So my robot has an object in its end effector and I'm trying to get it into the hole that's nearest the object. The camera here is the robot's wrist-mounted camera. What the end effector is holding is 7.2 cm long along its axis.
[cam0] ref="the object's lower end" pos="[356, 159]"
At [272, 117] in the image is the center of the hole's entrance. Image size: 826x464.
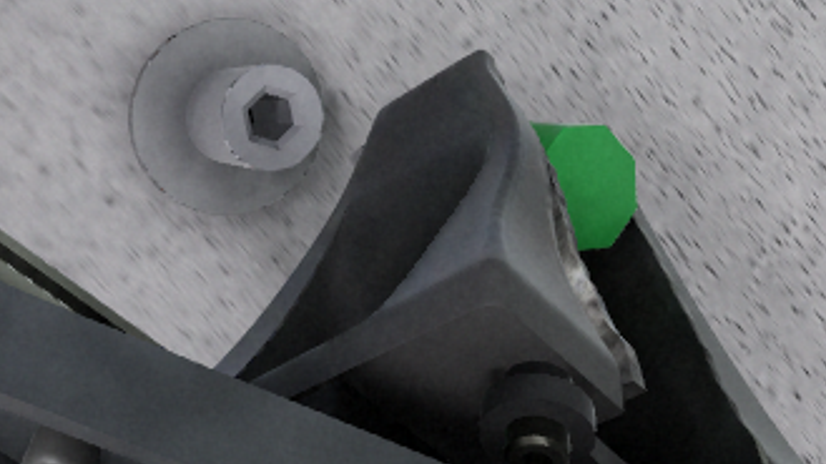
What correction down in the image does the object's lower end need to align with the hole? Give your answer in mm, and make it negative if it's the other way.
-6
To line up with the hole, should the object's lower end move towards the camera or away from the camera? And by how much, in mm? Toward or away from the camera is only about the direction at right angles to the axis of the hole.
10 mm towards
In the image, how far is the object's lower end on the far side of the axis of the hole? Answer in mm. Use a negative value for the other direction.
10
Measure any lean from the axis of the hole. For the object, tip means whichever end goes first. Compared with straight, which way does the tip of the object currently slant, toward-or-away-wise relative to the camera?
Toward the camera
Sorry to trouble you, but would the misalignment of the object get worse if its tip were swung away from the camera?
No
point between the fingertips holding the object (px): [515, 122]
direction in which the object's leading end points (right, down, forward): [-0.45, 0.11, 0.89]
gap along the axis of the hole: 26 mm
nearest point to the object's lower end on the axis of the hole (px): [312, 119]
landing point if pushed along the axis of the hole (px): [313, 153]
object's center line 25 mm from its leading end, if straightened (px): [409, 166]
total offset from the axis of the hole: 12 mm
